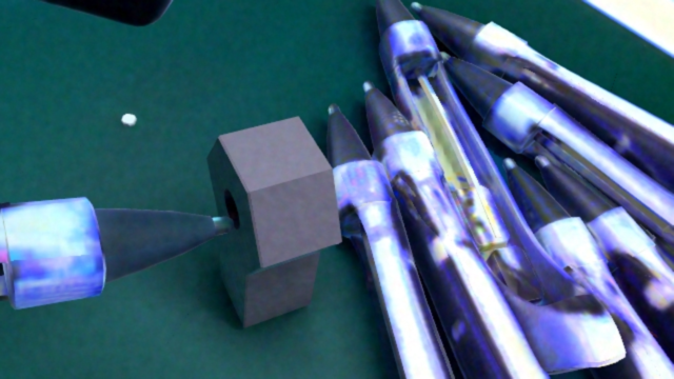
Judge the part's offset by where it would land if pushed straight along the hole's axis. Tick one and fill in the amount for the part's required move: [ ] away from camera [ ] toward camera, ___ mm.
Away from camera, 6.8 mm

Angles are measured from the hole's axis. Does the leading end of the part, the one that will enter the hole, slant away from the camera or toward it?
away

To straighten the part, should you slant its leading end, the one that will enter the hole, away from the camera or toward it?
toward

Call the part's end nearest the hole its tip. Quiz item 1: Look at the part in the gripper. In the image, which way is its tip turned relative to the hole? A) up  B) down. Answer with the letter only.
B

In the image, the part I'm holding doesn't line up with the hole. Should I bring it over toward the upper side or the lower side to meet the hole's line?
upper
